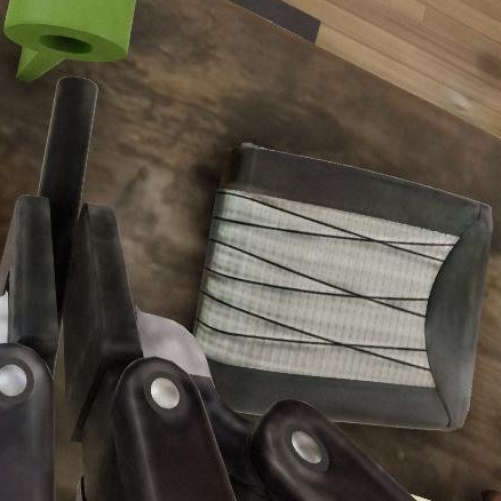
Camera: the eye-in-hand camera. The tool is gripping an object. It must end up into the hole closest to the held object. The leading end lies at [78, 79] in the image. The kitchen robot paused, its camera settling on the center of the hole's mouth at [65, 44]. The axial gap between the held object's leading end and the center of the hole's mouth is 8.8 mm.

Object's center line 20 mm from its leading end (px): [64, 162]
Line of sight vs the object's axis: 78°
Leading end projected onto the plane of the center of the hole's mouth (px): [84, 45]
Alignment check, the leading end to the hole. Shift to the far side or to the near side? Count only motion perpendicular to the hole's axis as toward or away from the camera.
Far side
